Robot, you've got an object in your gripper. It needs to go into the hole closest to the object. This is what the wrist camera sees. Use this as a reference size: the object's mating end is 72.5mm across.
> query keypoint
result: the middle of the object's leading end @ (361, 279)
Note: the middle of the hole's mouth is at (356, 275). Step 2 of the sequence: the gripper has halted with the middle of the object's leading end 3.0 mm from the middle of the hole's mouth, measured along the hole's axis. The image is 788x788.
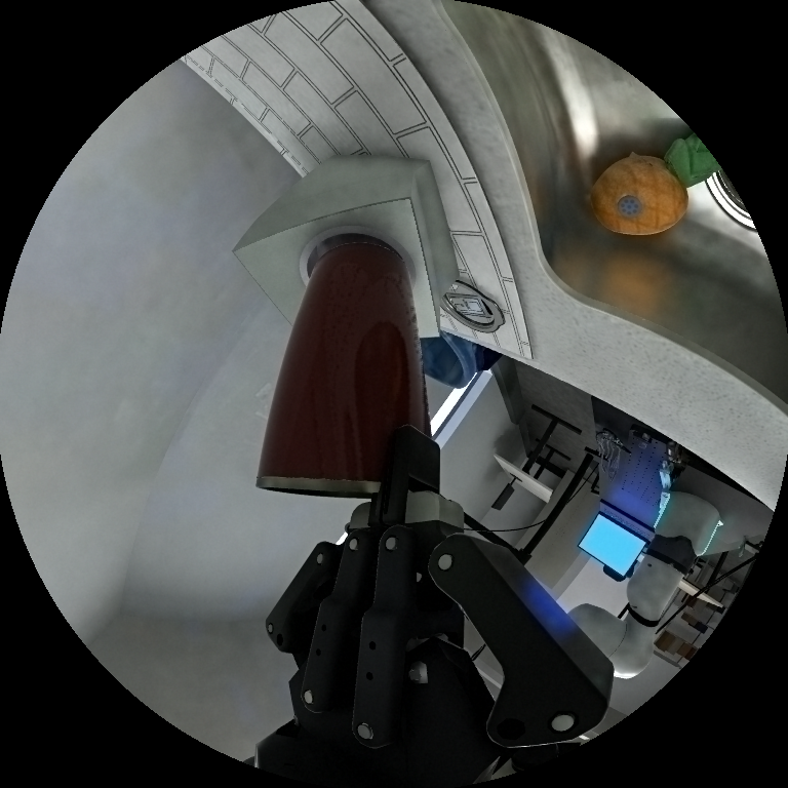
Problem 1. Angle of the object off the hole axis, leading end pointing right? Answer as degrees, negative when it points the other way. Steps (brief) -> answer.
Leading end at (361, 279)
50 mm back along its center line: (355, 336)
If it were straight, that would be at (348, 334)
The difference has a component of 7.5 px right
At about 1.65 px/mm, that's 7.5 / 1.65 = 4.5 mm
Its back end leans asin(4.5 / 50) = 5° that way, so its leading end points left
Answer: -5

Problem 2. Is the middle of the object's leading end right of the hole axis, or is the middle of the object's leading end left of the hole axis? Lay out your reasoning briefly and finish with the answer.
Leading end at (361, 279), hole at (356, 275)
Gap along the axis ≈ 3.0 mm
Pushed straight in, it lands at (361, 277)
Its miss has a component of 5.6 px right
Scale that way ≈ 1.39 px/mm
Offset = 5.6 / 1.39 = 4.0 mm
Answer: right

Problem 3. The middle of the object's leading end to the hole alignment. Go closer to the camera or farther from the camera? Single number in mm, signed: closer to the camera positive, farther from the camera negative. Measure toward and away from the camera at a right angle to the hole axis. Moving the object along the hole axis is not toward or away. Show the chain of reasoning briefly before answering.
Leading end at (361, 279), hole at (356, 275)
Gap along the axis ≈ 3.0 mm
Pushed straight in, it lands at (361, 277)
Its miss has a component of 0.2 px farther from the camera
Scale that way ≈ 1.02 px/mm
Offset = 0.2 / 1.02 = 0.2 mm
Answer: 0.2

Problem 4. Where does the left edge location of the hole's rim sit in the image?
(306, 265)

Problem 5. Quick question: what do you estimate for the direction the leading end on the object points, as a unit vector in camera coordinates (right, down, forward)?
[0.00, -0.92, 0.40]

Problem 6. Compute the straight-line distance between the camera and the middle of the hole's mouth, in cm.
20.2 cm
